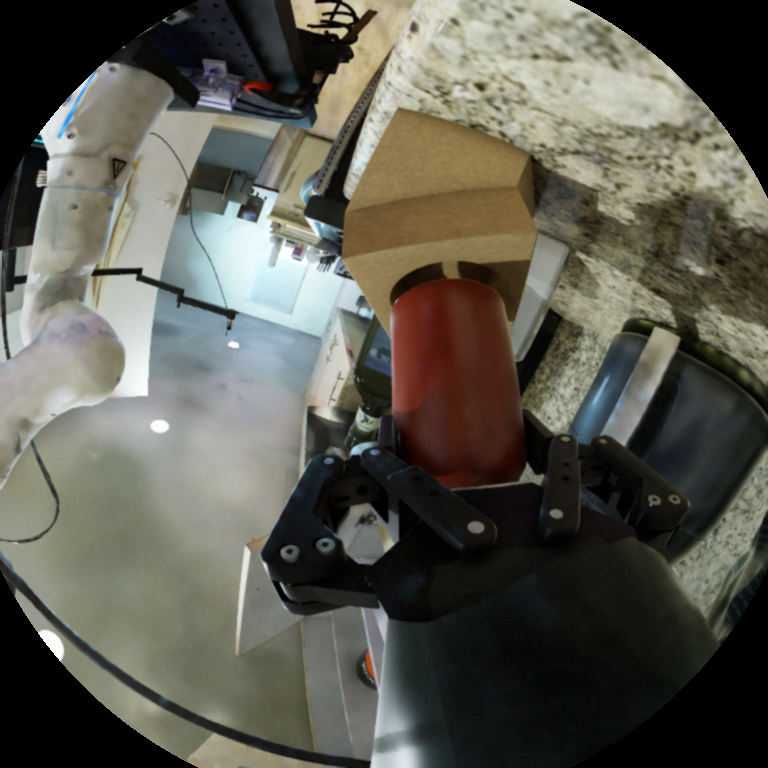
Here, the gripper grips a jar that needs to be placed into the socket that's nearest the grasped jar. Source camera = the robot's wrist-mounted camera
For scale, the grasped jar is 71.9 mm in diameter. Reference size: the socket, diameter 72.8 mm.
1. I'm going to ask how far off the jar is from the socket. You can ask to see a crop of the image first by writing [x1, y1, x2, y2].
[280, 200, 610, 530]
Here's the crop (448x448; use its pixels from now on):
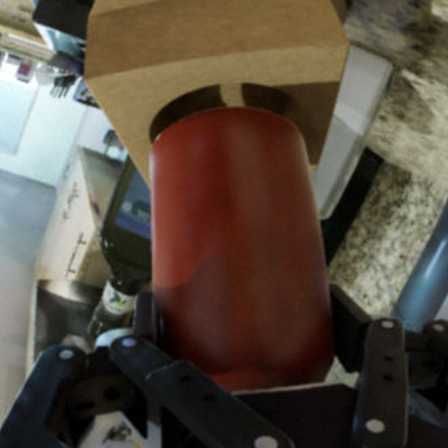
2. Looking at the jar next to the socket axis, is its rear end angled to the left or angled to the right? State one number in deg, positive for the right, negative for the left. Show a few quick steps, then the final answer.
Leading end at (226, 148)
50 mm back along its center line: (237, 251)
If it were straight, that would be at (238, 252)
The difference has a component of 1.0 px to the left
At about 2.36 px/mm, that's 1.0 / 2.36 = 0.4 mm
Its rear end leans asin(0.4 / 50) = 0° that way
So: 0
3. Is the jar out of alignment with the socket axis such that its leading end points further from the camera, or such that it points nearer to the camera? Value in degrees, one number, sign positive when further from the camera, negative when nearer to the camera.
1
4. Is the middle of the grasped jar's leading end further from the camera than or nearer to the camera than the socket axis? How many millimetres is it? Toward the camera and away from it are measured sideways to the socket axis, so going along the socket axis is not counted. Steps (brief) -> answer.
Leading end at (226, 148), socket at (228, 132)
Gap along the axis ≈ 5.7 mm
Pushed straight in, it lands at (225, 137)
Its miss has a component of 4.9 px further from the camera
Scale that way ≈ 1.11 px/mm
Offset = 4.9 / 1.11 = 4.4 mm
So: further, 4.4 mm
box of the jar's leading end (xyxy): [152, 103, 299, 180]
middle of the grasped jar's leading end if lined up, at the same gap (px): (229, 143)
